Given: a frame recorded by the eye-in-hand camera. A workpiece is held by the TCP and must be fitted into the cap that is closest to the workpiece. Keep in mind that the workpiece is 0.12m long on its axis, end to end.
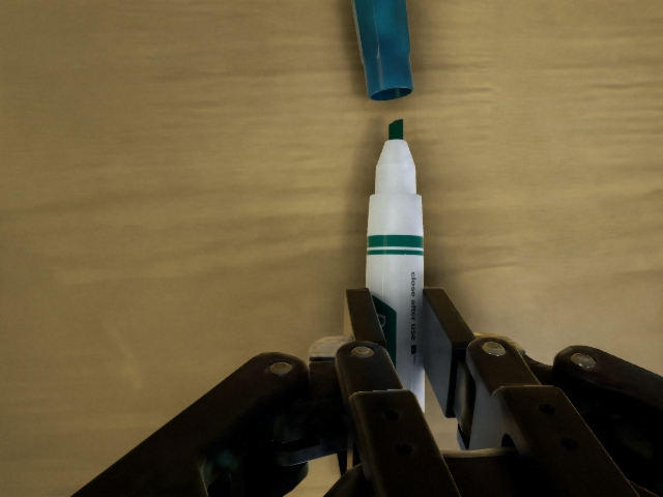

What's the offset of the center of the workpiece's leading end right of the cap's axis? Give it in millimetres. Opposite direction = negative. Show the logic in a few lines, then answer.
Leading end at x=397, y=118, cap at x=391, y=94
Gap along the axis ≈ 8.4 mm
Pushed straight in, it lands at x=393, y=91
Its miss has a component of 2.9 px right
Scale that way ≈ 3.24 px/mm
Offset = 2.9 / 3.24 = 0.9 mm
So: +0.9
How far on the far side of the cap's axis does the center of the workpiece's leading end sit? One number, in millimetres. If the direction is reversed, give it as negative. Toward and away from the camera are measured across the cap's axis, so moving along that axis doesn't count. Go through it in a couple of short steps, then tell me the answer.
Leading end at x=397, y=118, cap at x=391, y=94
Gap along the axis ≈ 8.4 mm
Pushed straight in, it lands at x=393, y=91
Its miss has a component of 2.1 px toward the camera
Scale that way ≈ 0.85 px/mm
Offset = 2.1 / 0.85 = 2.5 mm
So: -2.5
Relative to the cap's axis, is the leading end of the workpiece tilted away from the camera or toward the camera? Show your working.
If it were straight, the workpiece would be seen about 78° from end-on
It's seen about 74° from end-on
Its rear end leans 78 - 74 = 4° toward the camera, so its leading end points away from the camera
So: Away
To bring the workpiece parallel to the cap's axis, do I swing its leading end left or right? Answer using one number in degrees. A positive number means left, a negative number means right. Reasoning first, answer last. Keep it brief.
Leading end at x=397, y=118
50 mm back along its center line: x=395, y=280
If it were straight, that would be at x=419, y=278
The difference has a component of 23.1 px left
At about 3.29 px/mm, that's 23.1 / 3.29 = 7.0 mm
Its rear end leans asin(7.0 / 50) = 8° that way, so its leading end points right
So: +8
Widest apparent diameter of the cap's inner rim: 42 px
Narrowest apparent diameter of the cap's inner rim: 11 px
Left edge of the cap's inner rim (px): x=370, y=97
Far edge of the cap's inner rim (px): x=391, y=99
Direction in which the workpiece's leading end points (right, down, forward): [0.02, -1.00, 0.06]
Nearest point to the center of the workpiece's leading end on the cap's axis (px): x=394, y=120
